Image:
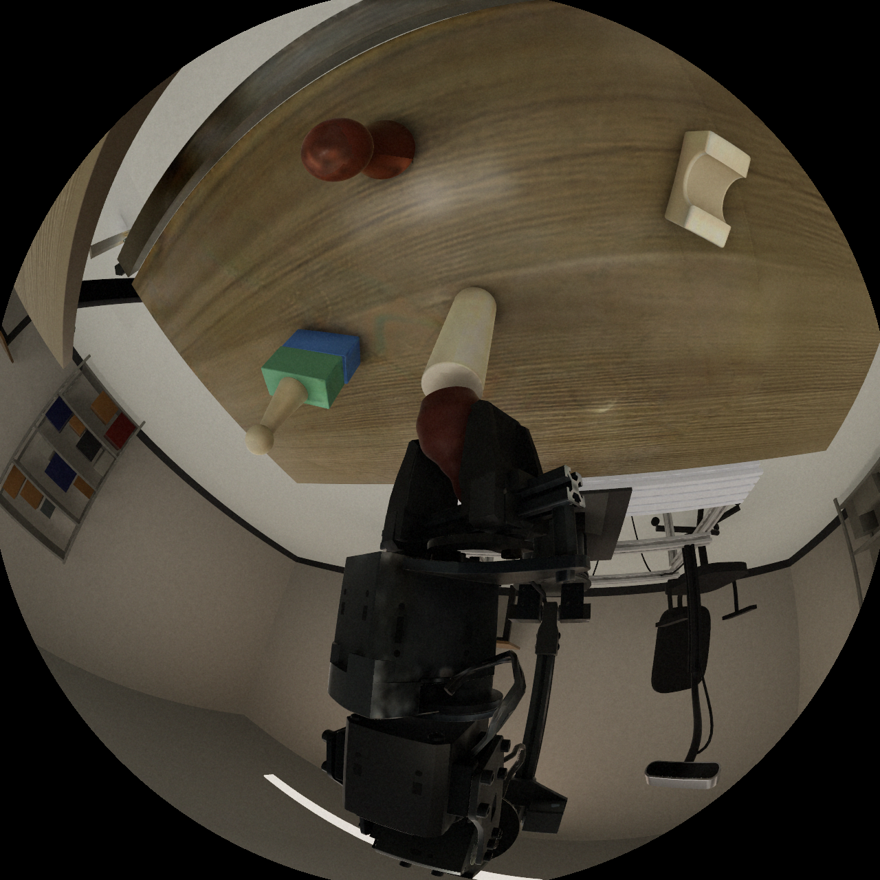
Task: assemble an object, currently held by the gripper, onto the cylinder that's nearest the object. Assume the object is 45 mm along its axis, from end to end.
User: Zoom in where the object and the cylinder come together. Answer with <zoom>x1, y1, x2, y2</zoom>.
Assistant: <zoom>360, 330, 520, 490</zoom>
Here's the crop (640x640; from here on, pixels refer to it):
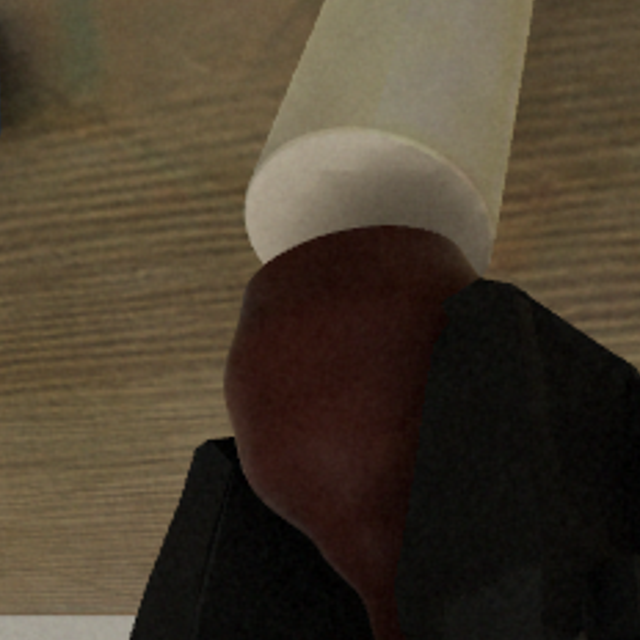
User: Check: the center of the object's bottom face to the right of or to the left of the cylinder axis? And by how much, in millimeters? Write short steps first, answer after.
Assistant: Leading end at (355, 287), cylinder at (366, 236)
Gap along the axis ≈ 8.4 mm
Pushed straight on, it lands at (369, 238)
Its miss has a component of 3.8 px to the right
Scale that way ≈ 8.67 px/mm
Offset = 3.8 / 8.67 = 0.4 mm
So: right, 0.4 mm
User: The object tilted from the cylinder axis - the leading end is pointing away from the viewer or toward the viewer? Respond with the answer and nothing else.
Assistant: toward
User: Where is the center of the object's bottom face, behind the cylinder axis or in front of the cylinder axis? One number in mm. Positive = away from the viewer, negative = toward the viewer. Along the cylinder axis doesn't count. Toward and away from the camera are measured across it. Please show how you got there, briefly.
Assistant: Leading end at (355, 287), cylinder at (366, 236)
Gap along the axis ≈ 8.4 mm
Pushed straight on, it lands at (369, 238)
Its miss has a component of 1.6 px away from the viewer
Scale that way ≈ 6.39 px/mm
Offset = 1.6 / 6.39 = 0.3 mm
So: 0.3
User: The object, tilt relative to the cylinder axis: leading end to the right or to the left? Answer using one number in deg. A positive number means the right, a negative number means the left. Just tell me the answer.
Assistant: -24
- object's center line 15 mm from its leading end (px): (380, 408)
